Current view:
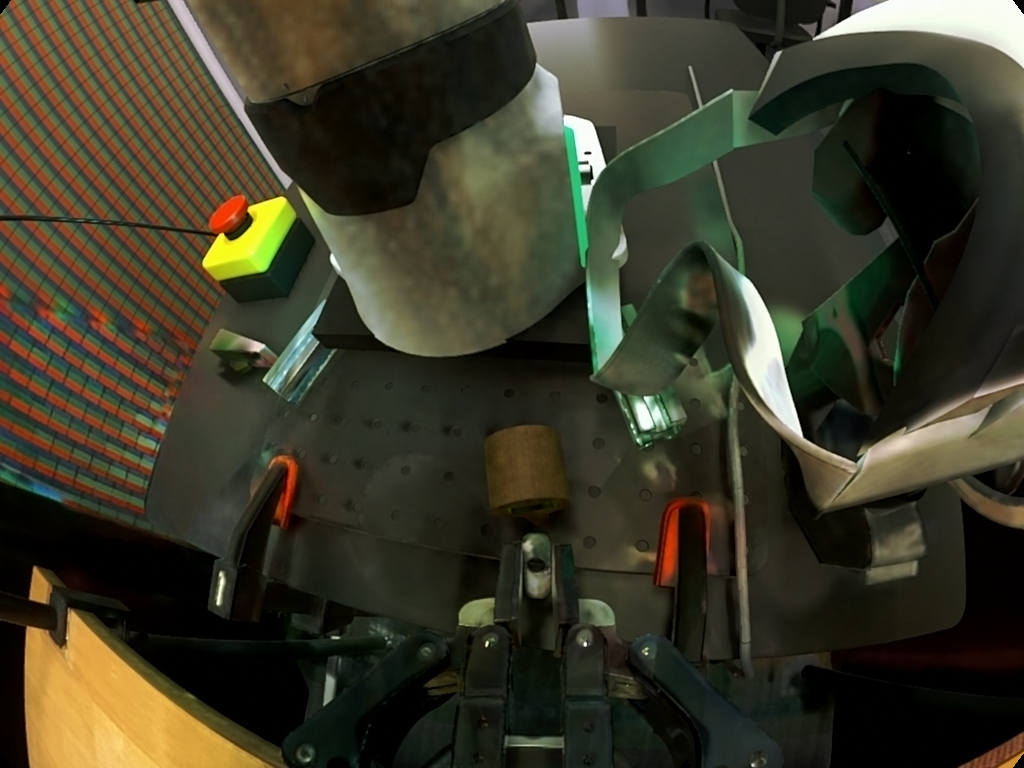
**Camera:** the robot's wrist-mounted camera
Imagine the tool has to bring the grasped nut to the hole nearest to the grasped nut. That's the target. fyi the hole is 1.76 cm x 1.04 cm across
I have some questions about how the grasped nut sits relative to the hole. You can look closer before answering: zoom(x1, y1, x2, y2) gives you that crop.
zoom(470, 430, 640, 600)
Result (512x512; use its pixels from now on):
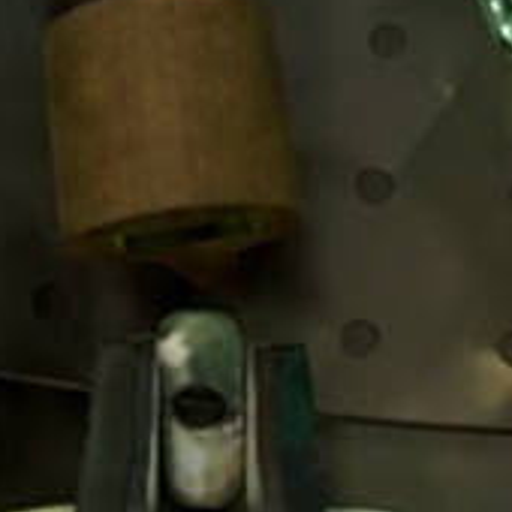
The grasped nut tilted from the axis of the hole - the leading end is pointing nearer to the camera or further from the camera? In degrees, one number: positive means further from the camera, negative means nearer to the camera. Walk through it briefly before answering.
If it were straight, the grasped nut would be seen about 81° from end-on
It's seen about 83° from end-on
Its tail end leans 83 - 81 = 2° further from the camera, so its leading end points nearer to the camera
Final answer: -2
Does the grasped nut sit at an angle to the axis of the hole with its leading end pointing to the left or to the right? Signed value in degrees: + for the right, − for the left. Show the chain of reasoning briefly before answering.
Leading end at (197, 311)
20 mm back along its center line: (201, 462)
If it were straight, that would be at (216, 460)
The difference has a component of 15.4 px to the left
At about 7.86 px/mm, that's 15.4 / 7.86 = 2.0 mm
Its tail end leans asin(2.0 / 20) = 6° that way, so its leading end points to the right
Final answer: 6
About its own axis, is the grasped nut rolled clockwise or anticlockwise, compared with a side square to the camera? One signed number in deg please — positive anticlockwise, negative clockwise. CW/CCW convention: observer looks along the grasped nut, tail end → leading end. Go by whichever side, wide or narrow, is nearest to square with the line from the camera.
-2
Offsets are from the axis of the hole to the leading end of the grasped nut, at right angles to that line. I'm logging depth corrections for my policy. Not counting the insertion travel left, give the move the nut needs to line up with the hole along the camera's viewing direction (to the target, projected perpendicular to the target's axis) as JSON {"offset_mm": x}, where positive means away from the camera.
{"offset_mm": -3.7}
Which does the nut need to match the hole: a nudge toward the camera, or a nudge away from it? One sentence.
It needs a nudge toward the camera.
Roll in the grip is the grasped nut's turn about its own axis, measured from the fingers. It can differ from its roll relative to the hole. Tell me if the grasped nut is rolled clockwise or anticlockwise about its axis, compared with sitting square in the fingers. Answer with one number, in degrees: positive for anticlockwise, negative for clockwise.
-1
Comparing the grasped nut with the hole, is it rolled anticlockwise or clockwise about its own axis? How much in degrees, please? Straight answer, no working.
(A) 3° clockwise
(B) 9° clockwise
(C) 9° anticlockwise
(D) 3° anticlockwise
B
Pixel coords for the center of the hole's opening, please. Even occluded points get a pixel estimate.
(184, 235)
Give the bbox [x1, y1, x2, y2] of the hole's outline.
[110, 216, 254, 252]
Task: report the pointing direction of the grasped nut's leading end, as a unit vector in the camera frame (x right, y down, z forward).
[-0.01, -0.89, 0.45]
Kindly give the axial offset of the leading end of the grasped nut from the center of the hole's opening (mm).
9.7 mm
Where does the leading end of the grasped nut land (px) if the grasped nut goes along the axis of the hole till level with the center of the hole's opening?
(188, 241)
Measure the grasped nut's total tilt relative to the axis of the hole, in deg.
6°
